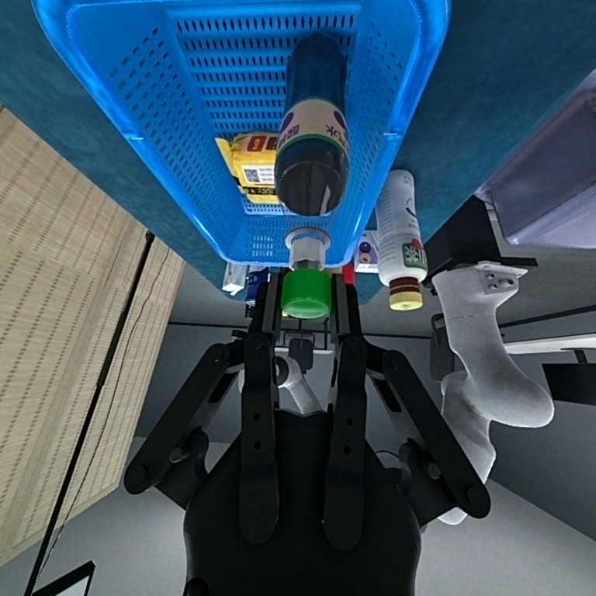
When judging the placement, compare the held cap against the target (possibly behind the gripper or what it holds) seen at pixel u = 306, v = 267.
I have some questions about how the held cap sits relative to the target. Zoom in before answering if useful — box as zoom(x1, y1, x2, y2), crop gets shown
zoom(260, 230, 370, 340)
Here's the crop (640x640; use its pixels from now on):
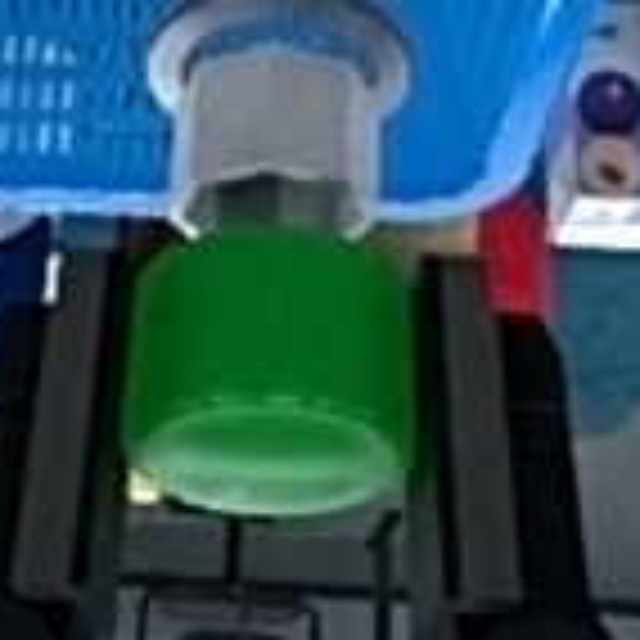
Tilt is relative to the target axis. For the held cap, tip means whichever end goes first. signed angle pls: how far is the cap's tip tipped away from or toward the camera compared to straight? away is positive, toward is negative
+9.1°
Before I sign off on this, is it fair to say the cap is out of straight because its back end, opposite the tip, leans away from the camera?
No
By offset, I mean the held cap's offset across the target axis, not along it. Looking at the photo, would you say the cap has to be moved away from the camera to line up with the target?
Yes
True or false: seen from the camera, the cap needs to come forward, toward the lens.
False
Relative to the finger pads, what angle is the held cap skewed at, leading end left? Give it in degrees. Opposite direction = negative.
-0.2
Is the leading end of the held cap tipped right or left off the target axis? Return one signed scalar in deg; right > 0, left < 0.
-0.7
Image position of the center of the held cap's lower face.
[272, 307]
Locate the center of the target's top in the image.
[271, 218]
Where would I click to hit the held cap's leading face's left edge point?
[134, 303]
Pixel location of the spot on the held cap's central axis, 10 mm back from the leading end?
[269, 387]
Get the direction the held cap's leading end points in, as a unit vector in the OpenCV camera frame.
[0.05, -0.88, 0.47]
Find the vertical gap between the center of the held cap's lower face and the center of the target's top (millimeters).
15.0
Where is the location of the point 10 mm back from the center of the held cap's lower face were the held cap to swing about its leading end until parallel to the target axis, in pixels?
[267, 393]
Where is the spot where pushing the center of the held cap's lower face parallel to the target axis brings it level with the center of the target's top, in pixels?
[277, 187]
